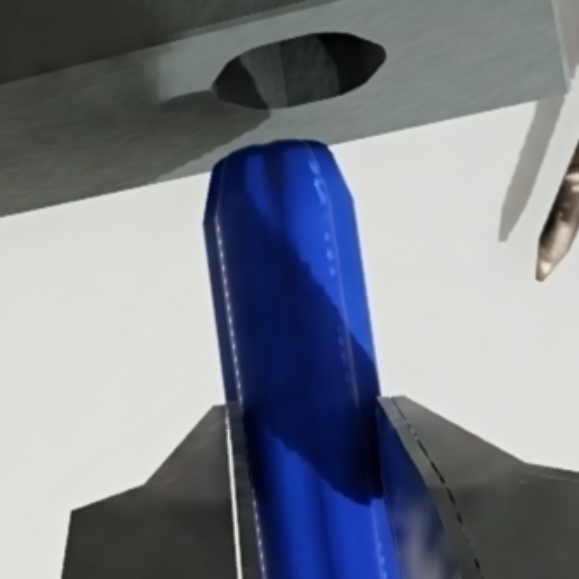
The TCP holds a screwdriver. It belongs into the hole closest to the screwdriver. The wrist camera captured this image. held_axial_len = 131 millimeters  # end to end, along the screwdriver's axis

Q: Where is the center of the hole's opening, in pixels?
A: (298, 72)

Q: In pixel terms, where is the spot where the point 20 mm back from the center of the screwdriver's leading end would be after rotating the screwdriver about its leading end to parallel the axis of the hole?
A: (298, 355)

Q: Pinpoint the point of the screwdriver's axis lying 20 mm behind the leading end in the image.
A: (298, 360)

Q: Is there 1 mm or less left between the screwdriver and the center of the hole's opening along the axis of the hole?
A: no

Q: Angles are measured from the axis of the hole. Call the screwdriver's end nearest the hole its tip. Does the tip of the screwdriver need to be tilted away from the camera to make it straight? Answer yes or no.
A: yes

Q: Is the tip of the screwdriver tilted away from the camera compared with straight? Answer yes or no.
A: no

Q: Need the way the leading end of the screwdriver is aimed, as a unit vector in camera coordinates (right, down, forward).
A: [-0.13, -0.99, 0.06]

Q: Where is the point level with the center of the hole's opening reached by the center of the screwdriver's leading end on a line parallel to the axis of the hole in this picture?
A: (261, 89)

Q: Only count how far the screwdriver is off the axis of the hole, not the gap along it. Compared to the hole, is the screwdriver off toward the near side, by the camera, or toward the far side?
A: Toward the far side, 2.7 mm.

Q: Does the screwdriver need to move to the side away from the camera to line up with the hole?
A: No

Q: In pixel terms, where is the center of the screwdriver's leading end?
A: (269, 147)

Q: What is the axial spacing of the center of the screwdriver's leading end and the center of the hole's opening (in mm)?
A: 5.7

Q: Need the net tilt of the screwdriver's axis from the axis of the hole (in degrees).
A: 11
